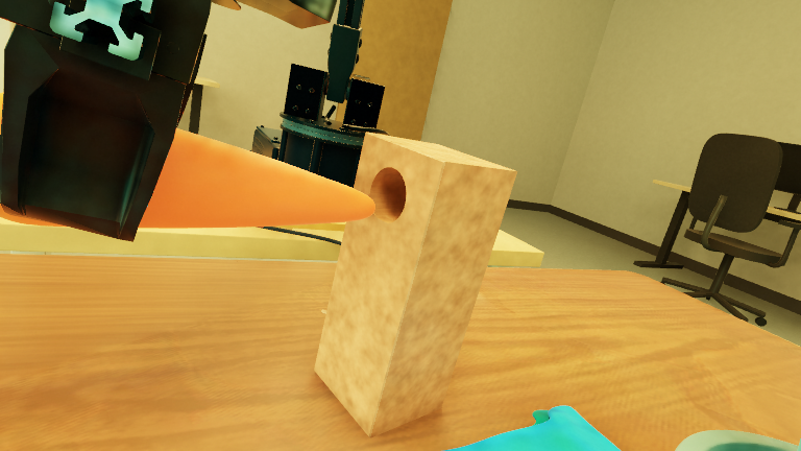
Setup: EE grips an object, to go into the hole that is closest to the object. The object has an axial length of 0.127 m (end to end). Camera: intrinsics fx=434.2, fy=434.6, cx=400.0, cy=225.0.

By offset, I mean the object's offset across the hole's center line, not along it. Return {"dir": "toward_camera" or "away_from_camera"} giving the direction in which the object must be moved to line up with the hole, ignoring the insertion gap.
{"dir": "away_from_camera"}

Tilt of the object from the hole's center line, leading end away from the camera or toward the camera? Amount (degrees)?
toward, 13°

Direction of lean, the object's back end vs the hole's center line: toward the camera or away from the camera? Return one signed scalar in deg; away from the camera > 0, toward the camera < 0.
13

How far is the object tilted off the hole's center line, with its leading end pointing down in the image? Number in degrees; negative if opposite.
5
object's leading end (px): (374, 208)
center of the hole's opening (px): (387, 195)
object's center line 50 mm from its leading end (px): (204, 185)
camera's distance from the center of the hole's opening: 14.7 cm
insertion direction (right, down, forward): [0.74, -0.01, 0.67]
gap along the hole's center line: 8.0 mm
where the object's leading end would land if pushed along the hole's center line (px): (393, 208)
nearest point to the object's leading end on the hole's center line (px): (368, 194)
